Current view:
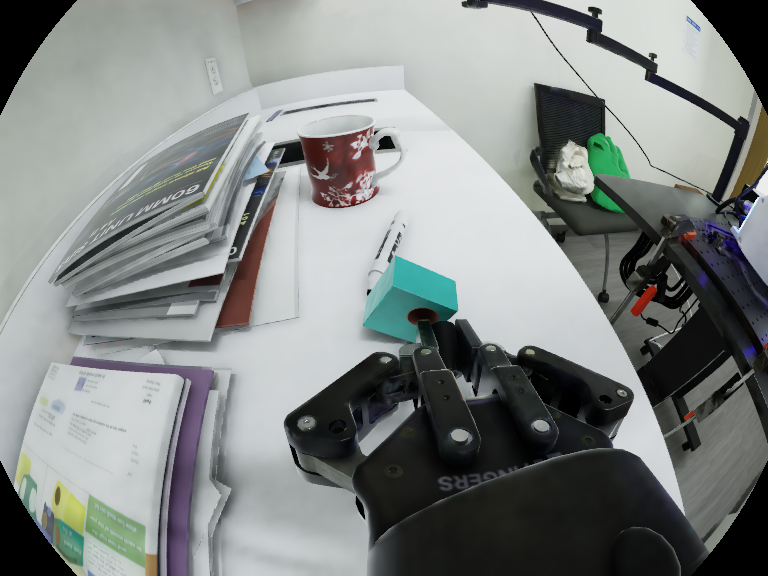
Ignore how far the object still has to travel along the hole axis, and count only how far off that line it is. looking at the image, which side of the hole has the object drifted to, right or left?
right

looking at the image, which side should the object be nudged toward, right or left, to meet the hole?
left

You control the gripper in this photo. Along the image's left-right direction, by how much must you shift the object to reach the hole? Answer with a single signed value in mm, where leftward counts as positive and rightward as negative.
+11.8 mm

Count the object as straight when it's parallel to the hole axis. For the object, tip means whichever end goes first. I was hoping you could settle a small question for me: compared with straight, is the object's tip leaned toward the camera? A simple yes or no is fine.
Yes

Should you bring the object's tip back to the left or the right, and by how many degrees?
The right, 5°

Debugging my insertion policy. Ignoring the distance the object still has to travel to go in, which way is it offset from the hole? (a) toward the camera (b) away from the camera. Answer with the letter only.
b

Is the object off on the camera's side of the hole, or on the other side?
the other side
